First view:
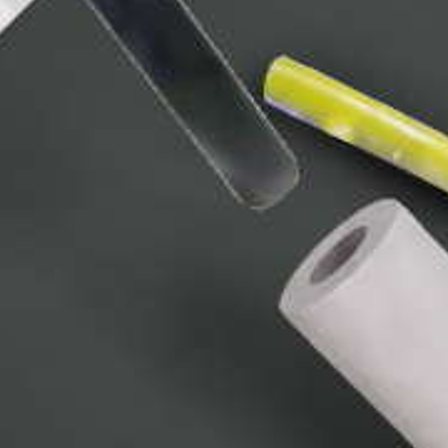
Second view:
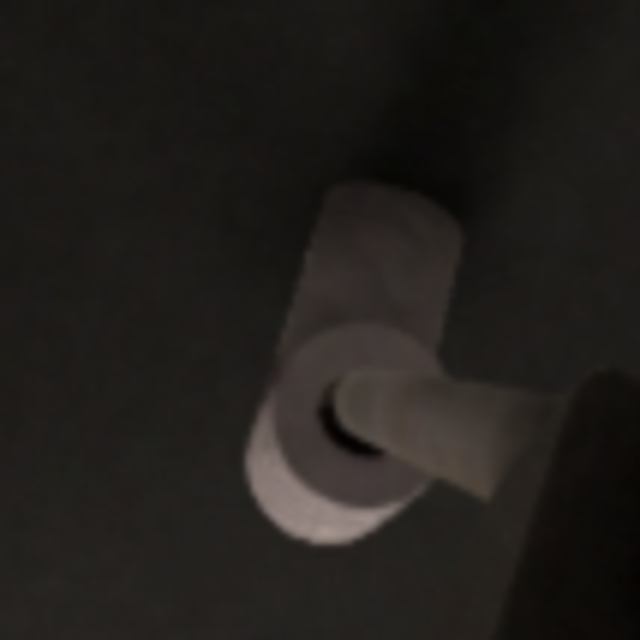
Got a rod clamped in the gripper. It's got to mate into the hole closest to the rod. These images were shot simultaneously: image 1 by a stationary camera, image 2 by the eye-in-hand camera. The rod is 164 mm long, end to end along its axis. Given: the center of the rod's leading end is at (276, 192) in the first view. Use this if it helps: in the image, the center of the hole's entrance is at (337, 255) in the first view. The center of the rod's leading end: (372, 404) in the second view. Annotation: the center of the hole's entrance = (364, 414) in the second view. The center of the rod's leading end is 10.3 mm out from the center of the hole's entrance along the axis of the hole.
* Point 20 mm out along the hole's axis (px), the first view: (216, 128)
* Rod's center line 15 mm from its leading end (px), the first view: (197, 86)
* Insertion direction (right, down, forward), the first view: [0.68, 0.67, 0.29]
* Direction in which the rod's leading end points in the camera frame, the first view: [0.56, 0.71, 0.43]
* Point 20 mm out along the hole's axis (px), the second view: (389, 383)
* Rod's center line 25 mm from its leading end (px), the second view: (408, 415)
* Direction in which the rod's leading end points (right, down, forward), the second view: [-0.11, 0.09, 0.99]
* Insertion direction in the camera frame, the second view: [-0.10, 0.26, 0.96]
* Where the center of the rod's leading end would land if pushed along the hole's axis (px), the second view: (360, 419)
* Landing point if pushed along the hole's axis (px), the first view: (338, 256)
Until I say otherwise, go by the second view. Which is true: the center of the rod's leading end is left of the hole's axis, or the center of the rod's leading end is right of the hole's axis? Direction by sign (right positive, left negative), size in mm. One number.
-0.4
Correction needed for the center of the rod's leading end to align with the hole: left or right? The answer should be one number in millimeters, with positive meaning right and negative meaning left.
0.4
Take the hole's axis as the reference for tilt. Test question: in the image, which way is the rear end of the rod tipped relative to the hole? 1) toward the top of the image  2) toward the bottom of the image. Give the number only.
2
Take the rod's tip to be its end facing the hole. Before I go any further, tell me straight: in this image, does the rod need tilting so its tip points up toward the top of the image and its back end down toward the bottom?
No
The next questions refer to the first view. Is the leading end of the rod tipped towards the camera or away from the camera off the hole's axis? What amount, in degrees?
8° away
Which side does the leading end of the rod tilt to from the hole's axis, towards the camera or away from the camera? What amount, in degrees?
8° away
